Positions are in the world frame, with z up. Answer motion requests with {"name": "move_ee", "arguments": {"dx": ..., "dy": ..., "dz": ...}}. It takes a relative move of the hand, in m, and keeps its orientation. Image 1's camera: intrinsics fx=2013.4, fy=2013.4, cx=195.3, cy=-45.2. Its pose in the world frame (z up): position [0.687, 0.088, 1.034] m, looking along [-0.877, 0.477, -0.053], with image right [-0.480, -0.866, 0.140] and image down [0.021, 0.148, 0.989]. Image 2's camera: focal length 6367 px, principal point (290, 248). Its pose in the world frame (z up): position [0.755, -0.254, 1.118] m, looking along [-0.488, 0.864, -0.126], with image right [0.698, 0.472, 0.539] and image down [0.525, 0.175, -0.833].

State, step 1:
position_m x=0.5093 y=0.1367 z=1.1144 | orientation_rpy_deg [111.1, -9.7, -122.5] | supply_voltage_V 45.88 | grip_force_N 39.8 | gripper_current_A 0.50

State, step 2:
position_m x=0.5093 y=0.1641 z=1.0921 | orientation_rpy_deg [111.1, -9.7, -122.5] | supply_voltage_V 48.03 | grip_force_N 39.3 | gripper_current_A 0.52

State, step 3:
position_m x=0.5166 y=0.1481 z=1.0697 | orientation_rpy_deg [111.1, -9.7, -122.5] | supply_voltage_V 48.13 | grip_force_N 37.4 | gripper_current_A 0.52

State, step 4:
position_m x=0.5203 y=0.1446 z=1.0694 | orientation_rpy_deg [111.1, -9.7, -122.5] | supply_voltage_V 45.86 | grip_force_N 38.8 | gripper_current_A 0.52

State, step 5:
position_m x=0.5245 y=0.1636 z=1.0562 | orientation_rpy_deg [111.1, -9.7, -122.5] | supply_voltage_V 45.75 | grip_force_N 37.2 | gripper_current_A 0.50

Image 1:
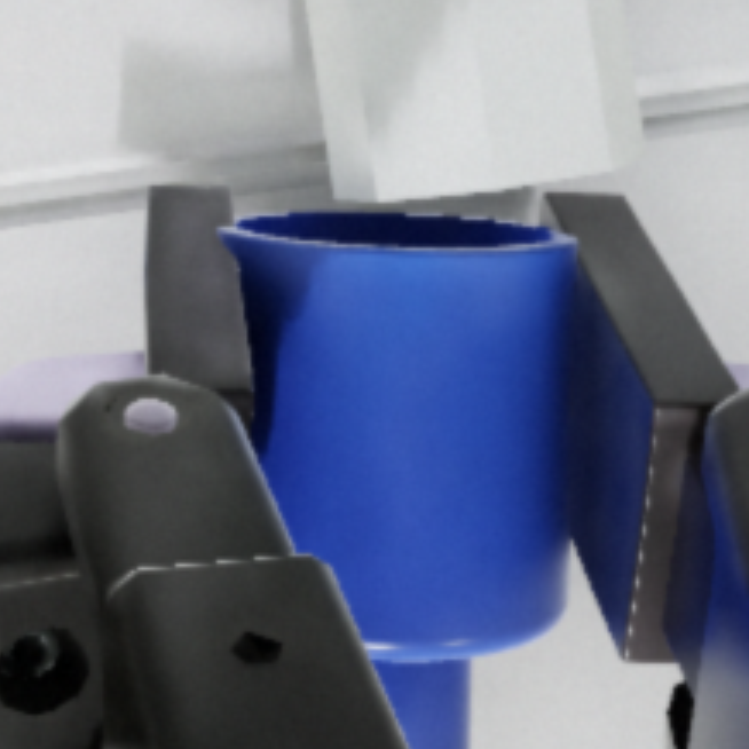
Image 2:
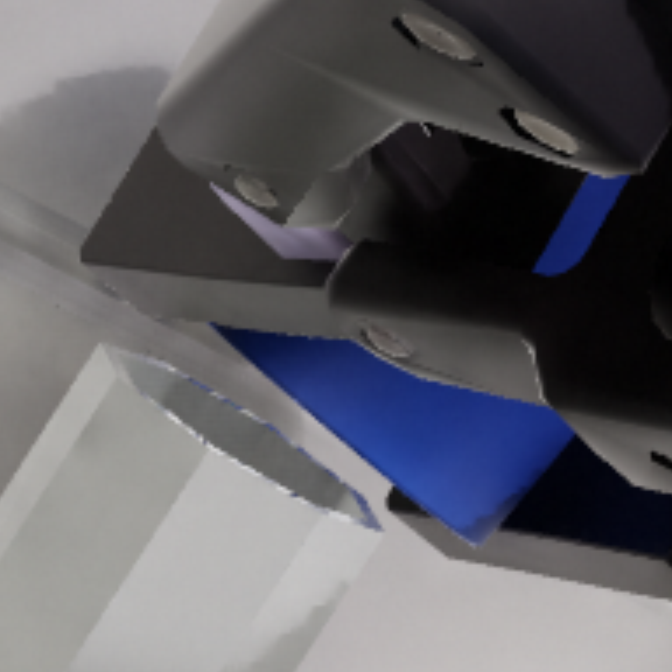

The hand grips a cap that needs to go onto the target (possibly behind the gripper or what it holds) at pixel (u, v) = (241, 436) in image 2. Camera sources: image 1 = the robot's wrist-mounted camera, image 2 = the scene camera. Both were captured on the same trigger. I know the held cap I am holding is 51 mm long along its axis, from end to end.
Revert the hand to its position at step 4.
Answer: {"name": "move_ee", "arguments": {"dx": -0.0042, "dy": -0.0190, "dz": 0.0132}}
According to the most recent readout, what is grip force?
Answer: 37.2 N
